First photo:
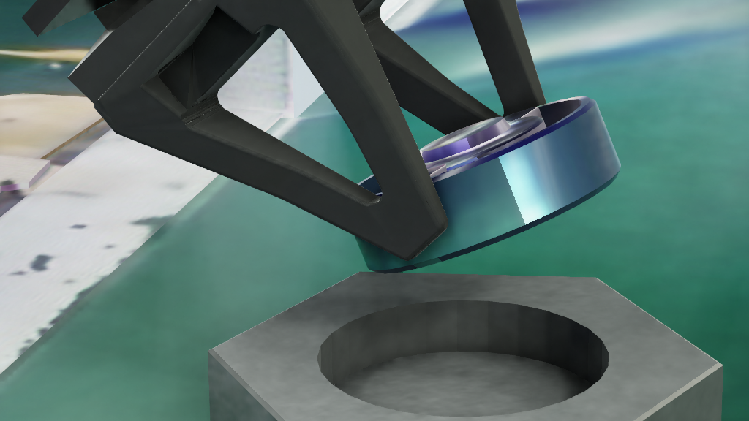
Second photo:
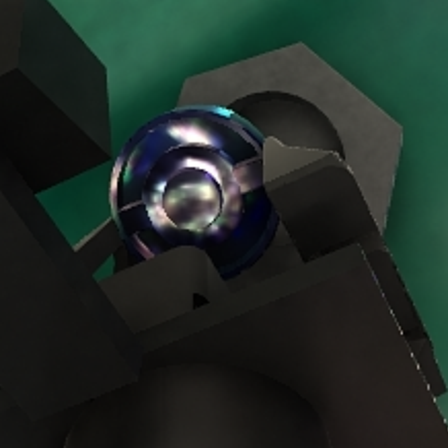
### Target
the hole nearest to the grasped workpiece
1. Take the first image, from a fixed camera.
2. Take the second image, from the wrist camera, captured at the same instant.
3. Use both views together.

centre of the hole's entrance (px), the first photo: x=462, y=355
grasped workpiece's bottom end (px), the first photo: x=495, y=221
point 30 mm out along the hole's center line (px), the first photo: x=462, y=235
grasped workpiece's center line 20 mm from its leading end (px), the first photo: x=464, y=144
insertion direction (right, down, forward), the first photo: [0.01, 0.94, 0.35]
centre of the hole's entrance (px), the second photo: x=267, y=164
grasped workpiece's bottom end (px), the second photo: x=201, y=184
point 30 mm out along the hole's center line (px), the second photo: x=251, y=149
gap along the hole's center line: 24 mm
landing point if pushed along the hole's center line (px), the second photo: x=219, y=193
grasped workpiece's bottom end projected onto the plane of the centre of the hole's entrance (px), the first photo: x=495, y=316
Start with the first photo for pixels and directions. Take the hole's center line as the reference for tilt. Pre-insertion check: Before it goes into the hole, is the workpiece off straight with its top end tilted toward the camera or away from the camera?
Its top end is tilted 12° away from the camera.
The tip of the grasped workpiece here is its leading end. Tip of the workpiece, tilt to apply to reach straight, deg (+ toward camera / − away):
-12°
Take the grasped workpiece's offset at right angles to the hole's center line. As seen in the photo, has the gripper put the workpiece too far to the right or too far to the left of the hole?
It has put it too far to the right.
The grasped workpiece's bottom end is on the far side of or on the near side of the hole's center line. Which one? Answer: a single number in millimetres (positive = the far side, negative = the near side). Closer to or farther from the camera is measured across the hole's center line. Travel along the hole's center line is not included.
+24
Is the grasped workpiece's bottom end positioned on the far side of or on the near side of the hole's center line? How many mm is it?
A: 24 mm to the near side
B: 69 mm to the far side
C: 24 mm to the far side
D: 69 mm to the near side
C
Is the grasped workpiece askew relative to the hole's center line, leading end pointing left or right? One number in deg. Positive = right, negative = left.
+22
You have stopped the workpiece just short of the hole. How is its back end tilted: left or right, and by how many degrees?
Left, 22°
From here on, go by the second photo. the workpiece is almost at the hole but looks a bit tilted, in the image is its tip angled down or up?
its tip is angled up.
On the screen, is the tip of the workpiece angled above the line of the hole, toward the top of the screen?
Yes
